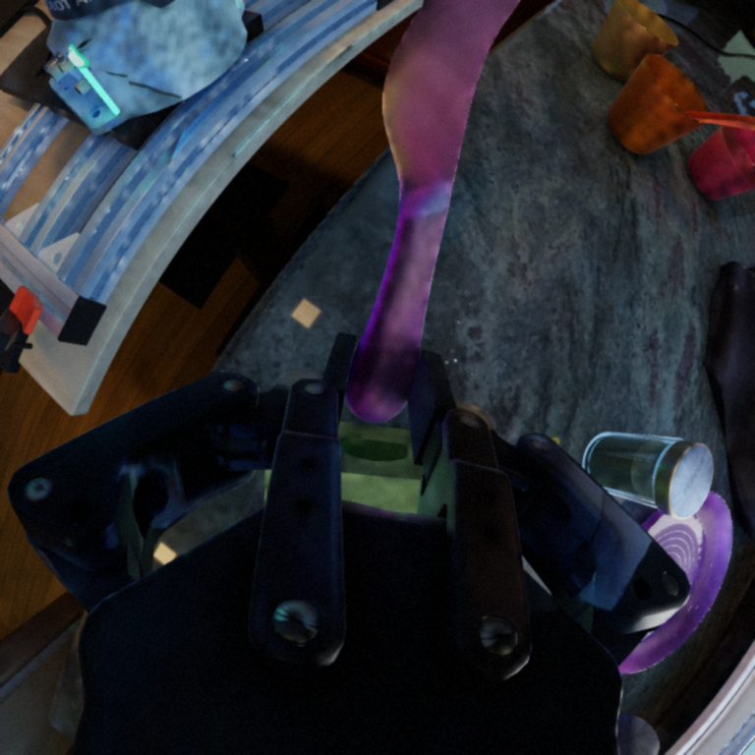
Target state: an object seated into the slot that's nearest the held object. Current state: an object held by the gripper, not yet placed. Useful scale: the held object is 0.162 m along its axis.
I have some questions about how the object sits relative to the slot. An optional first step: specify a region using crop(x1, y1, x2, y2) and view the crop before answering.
crop(210, 130, 570, 490)
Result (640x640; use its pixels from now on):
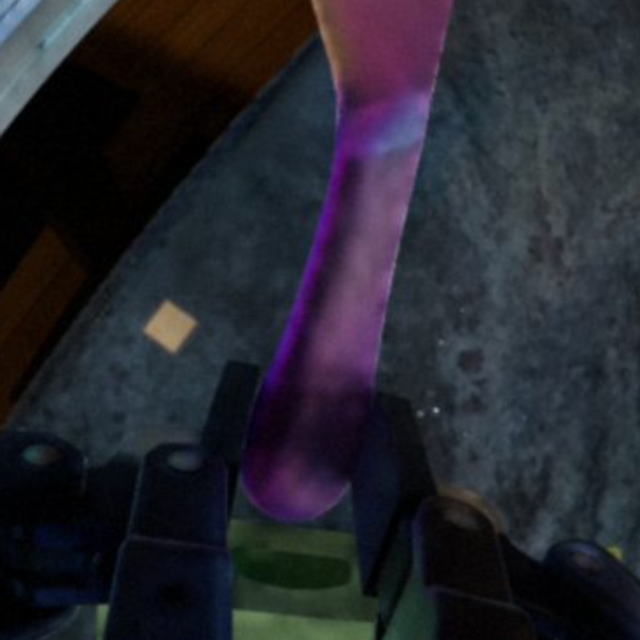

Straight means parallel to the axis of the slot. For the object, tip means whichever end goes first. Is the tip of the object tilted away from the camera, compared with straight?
Yes

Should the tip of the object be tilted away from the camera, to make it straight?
No
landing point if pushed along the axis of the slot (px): (274, 569)
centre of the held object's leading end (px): (288, 510)
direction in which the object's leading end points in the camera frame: [-0.18, 0.77, 0.62]
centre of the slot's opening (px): (292, 570)

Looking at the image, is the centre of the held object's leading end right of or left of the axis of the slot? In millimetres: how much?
left, 4.2 mm

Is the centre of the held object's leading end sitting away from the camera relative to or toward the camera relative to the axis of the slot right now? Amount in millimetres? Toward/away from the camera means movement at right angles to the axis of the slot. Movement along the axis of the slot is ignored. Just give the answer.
toward, 1.6 mm

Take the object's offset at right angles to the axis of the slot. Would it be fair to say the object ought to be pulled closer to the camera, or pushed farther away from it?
pushed
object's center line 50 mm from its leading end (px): (338, 305)
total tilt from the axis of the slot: 10 degrees
